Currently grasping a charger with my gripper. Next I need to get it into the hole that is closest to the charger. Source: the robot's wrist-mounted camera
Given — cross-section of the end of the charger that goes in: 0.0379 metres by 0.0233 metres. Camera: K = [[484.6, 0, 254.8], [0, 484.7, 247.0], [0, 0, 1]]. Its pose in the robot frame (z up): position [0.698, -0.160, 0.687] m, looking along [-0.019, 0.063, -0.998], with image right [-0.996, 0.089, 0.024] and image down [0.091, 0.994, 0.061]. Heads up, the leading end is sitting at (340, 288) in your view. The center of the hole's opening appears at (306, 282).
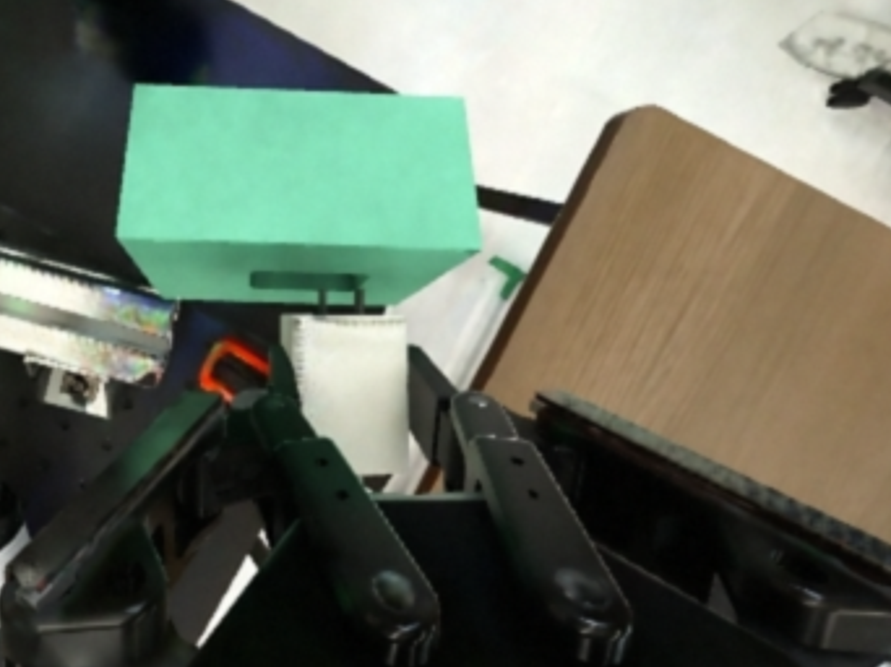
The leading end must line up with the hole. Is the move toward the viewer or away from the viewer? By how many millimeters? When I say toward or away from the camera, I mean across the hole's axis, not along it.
Hard to tell from this view: probably between 5.0 mm away and 21.0 mm away. A closer look or another angle would help.

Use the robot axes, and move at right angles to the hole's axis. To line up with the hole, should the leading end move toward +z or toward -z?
-z

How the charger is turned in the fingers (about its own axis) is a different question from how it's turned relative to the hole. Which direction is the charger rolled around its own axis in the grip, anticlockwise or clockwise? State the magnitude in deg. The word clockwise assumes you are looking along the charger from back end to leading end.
6° clockwise

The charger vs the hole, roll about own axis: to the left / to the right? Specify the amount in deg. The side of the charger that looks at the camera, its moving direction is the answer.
7° right

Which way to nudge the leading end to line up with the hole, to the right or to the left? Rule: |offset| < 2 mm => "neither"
left
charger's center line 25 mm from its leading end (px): (341, 364)

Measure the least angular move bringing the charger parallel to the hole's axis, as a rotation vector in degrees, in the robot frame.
[11, -1, -1]

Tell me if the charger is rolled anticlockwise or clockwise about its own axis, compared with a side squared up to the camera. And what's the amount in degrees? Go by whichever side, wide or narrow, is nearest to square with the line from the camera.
18° clockwise
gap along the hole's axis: 5.6 mm

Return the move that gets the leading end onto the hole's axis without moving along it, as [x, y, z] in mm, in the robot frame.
[10.1, 4.4, -14.4]

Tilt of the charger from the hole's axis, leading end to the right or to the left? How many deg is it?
0°
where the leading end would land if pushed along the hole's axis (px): (340, 272)

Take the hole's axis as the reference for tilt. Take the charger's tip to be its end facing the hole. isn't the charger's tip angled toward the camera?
yes

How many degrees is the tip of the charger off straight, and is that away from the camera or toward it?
11°, toward the camera
